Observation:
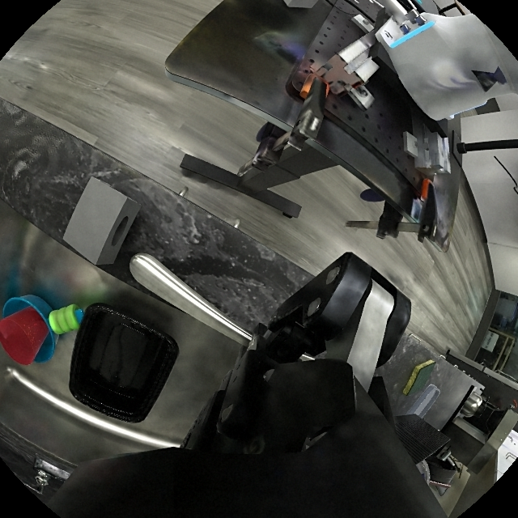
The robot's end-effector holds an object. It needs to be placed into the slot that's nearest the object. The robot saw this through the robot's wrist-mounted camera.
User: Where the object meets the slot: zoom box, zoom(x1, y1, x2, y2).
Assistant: zoom(70, 170, 210, 310)
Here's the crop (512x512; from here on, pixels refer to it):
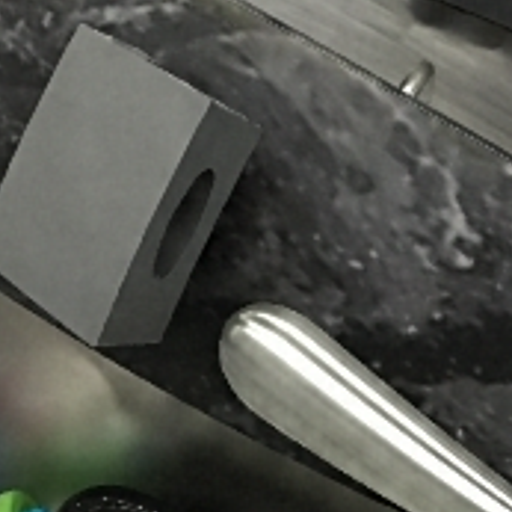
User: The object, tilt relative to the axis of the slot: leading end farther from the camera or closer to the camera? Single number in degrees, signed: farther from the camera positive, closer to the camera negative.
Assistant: 0
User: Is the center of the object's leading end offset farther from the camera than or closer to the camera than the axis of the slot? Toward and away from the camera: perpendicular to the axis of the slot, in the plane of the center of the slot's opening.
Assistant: Farther
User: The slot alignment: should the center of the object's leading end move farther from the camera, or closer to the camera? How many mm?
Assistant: Closer, 11.6 mm
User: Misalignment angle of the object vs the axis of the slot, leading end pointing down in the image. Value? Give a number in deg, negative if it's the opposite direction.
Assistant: -5
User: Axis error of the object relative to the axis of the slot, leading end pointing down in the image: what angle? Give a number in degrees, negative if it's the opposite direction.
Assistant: -5
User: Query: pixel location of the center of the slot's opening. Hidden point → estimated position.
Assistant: (183, 224)
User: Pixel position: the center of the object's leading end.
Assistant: (226, 323)
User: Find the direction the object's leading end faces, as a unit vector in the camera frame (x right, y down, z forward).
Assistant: [-0.83, -0.55, -0.06]
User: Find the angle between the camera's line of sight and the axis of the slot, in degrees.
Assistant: 60°
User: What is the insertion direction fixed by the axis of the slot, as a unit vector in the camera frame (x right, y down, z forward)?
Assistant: [-0.87, -0.48, -0.08]
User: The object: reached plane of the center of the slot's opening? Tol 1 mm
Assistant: No
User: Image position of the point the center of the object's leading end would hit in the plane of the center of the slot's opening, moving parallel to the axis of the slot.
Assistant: (177, 290)
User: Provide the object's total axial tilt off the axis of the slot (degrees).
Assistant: 5°
